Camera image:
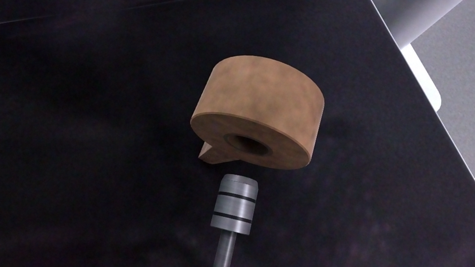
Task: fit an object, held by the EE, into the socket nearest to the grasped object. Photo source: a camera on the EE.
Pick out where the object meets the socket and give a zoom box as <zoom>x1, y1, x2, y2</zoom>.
<zoom>120, 57, 330, 267</zoom>
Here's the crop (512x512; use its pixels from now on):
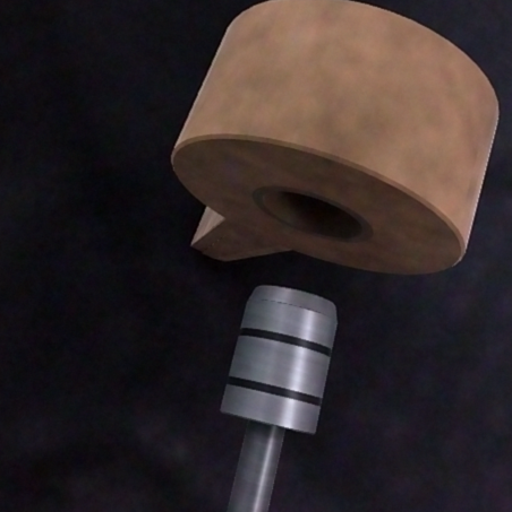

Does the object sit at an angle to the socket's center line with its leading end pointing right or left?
Left

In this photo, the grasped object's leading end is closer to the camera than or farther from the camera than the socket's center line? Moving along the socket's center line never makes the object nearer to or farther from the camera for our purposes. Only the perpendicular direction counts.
Farther

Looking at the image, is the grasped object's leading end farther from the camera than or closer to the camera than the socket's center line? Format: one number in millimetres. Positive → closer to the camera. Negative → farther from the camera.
-5.1

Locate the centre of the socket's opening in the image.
[311, 215]

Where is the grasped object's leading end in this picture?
[295, 296]

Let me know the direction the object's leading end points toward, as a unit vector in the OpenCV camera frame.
[0.22, -0.92, 0.32]

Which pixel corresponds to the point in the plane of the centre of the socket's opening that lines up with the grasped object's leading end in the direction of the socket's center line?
[319, 226]

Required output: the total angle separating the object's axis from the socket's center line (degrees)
6
